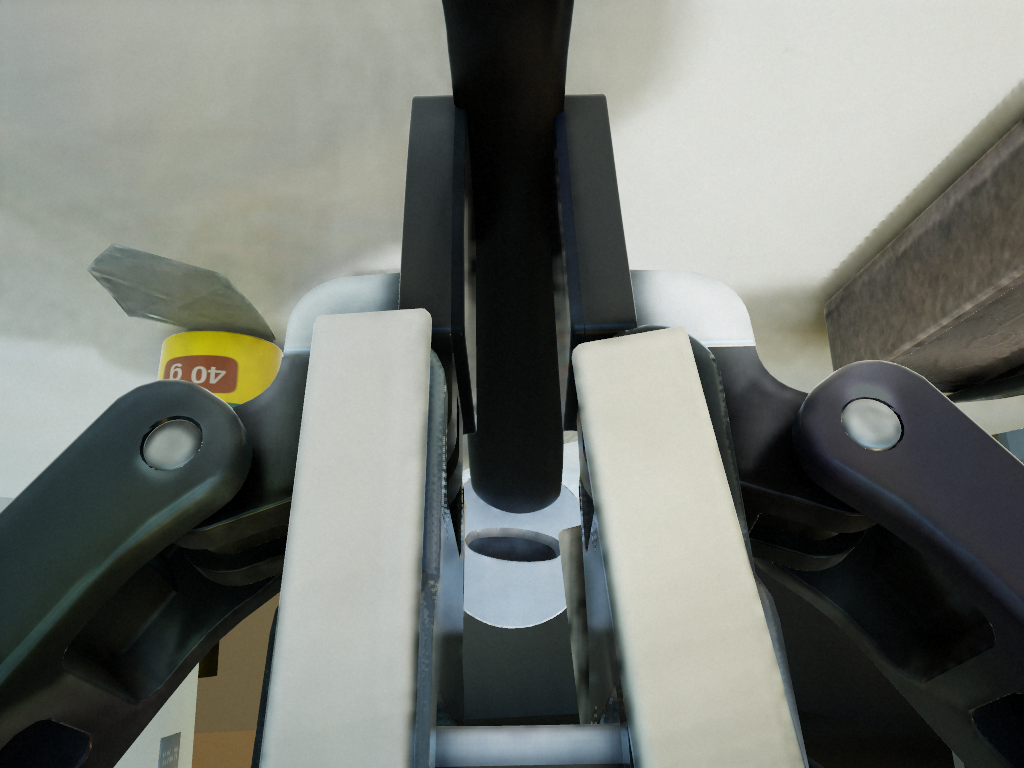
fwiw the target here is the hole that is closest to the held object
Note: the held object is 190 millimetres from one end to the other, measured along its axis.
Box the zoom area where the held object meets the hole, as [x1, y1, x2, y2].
[340, 310, 670, 640]
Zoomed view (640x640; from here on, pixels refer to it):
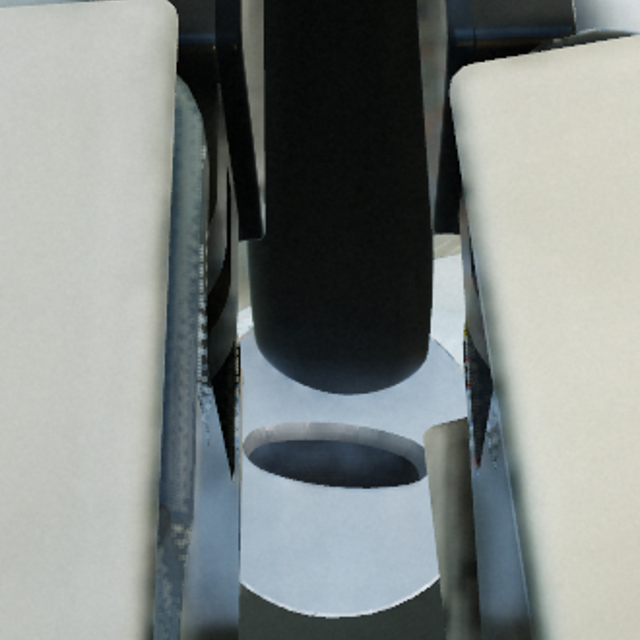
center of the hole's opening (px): [337, 454]
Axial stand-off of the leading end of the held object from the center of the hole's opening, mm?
Hard to tell when looking along the axis: roughly 4 to 24 mm. A side view would settle it.
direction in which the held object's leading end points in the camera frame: [0.00, 0.60, 0.80]
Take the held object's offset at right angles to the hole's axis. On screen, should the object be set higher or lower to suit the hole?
lower
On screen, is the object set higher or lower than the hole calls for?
higher
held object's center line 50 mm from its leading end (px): [343, 120]
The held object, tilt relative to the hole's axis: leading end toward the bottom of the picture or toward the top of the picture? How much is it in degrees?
down, 20 deg
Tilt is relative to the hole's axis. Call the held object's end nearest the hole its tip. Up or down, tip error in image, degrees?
Down 20°
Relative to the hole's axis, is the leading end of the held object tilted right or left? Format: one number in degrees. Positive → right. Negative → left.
1
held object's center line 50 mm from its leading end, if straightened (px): [356, 302]
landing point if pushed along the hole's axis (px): [337, 401]
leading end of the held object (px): [340, 386]
